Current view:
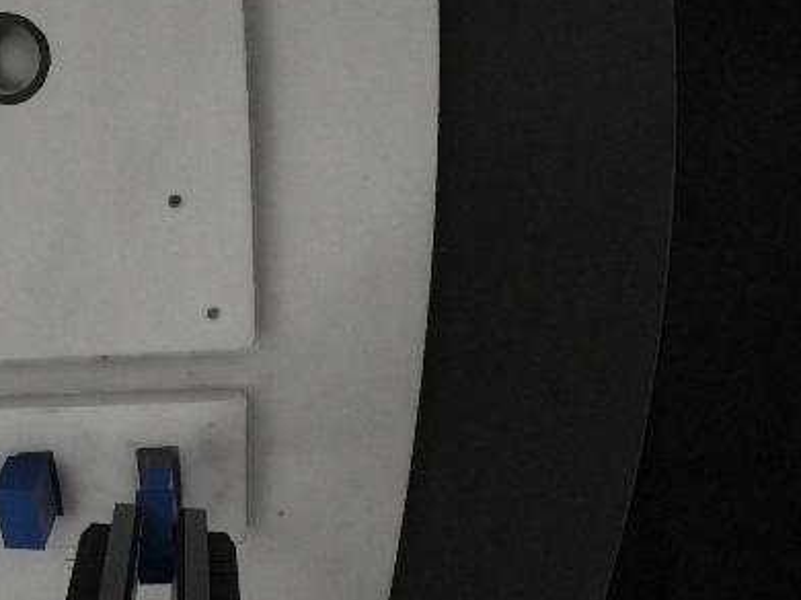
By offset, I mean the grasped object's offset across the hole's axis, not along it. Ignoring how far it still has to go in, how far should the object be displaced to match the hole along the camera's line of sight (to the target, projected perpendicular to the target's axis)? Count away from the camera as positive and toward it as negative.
+8 mm
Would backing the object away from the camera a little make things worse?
No
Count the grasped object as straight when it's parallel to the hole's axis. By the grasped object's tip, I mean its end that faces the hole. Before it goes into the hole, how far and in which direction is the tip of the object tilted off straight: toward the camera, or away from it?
5° toward the camera
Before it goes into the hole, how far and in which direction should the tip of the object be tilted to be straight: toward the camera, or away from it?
5° away from the camera
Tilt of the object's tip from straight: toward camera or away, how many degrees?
Toward, 5°
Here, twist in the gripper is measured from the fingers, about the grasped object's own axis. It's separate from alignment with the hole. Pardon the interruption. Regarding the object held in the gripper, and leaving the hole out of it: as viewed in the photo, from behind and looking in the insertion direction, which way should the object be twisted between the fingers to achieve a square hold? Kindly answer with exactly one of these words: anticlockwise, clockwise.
clockwise
